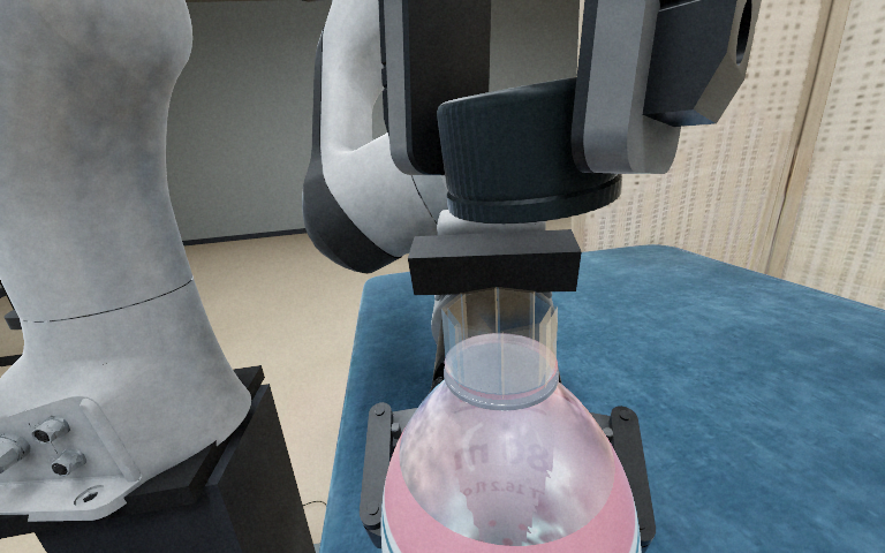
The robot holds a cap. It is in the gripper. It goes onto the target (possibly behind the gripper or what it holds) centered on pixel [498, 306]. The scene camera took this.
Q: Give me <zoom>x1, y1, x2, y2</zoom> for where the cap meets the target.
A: <zoom>240, 83, 710, 553</zoom>
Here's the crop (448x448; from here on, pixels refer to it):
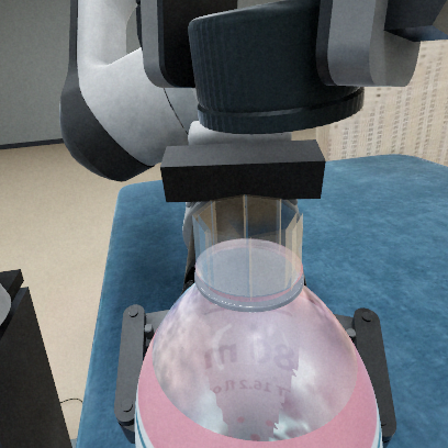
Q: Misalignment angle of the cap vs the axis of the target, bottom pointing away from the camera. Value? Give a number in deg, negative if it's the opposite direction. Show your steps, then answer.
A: If it were straight, the cap would be seen about 83° from end-on
It's seen about 76° from end-on
Its back end leans 83 - 76 = 7° closer to the camera, so its bottom points farther from the camera
=> 7
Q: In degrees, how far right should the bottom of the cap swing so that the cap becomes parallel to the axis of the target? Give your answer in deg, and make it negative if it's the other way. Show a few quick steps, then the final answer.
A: Bottom at [276, 110]
10 mm back along its center line: [273, 57]
If it were straight, that would be at [276, 56]
The difference has a component of 3.3 px left
At about 5.48 px/mm, that's 3.3 / 5.48 = 0.6 mm
Its back end leans asin(0.6 / 10) = 3° that way, so its bottom points right
=> -3
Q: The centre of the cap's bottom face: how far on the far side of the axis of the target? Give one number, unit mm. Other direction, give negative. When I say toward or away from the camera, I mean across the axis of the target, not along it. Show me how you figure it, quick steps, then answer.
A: Bottom at [276, 110], target at [246, 213]
Gap along the axis ≈ 24.3 mm
Pushed straight on, it lands at [276, 221]
Its miss has a component of 7.7 px closer to the camera
Scale that way ≈ 1.82 px/mm
Offset = 7.7 / 1.82 = 4.2 mm
=> -4.2
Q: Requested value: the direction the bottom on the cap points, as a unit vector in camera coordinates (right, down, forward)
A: [0.16, 0.90, 0.41]
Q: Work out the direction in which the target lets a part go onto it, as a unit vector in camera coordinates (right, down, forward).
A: [0.08, 0.94, 0.32]
